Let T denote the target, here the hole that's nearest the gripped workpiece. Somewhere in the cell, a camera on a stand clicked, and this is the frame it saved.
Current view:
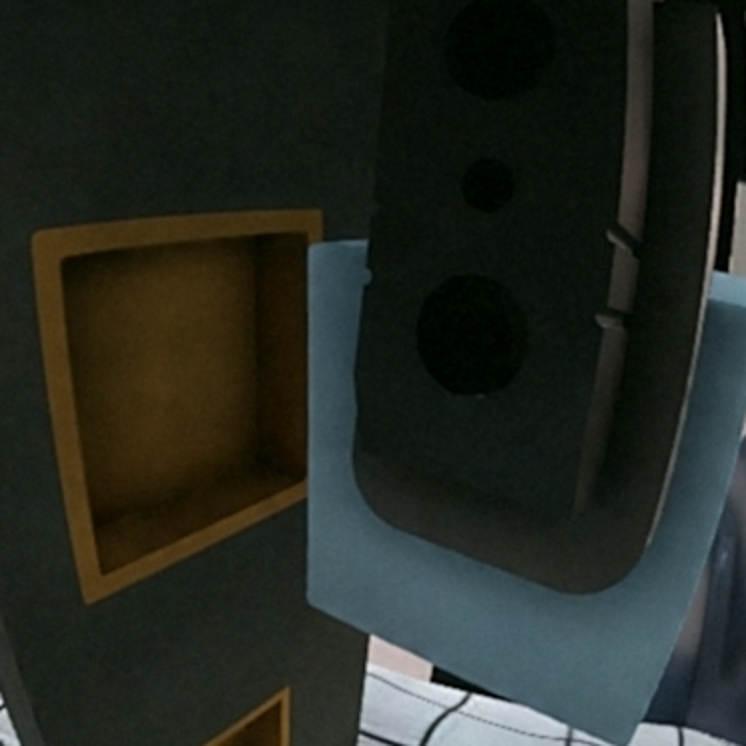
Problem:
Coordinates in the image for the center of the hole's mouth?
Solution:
(208, 391)
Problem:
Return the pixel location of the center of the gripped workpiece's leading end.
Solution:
(406, 399)
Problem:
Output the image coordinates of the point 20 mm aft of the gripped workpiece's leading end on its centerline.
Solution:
(577, 444)
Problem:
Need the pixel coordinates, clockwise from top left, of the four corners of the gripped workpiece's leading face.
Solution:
(304, 243), (481, 234), (460, 489), (304, 605)
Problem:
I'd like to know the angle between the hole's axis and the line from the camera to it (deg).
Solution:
42
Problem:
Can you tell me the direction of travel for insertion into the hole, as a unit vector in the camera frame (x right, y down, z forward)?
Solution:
[-0.71, -0.31, 0.63]
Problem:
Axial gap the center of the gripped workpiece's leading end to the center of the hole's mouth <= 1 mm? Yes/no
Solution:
No
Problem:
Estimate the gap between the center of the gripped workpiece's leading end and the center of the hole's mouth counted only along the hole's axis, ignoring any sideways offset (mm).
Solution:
23.5
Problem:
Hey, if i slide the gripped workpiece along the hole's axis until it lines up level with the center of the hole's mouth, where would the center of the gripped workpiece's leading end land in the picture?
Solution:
(258, 359)
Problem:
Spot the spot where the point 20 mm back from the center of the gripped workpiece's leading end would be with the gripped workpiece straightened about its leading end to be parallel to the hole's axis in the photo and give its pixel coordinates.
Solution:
(574, 449)
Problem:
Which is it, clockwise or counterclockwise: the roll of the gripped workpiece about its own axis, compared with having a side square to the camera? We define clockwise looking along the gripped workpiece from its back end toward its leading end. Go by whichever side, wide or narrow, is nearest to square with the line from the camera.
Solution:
Counterclockwise
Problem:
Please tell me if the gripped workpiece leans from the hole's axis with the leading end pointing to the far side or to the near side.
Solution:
Near side
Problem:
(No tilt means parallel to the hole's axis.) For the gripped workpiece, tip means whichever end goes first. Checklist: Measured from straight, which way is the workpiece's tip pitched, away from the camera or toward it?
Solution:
The tip is pitched 2° toward the camera.
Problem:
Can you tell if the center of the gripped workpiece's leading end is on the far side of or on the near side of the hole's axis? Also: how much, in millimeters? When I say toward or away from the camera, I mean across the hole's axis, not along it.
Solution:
7.2 mm to the far side
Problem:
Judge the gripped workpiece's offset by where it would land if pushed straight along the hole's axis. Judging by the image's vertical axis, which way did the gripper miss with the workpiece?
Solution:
Up
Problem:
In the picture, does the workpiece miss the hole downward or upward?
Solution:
It misses upward in the picture.
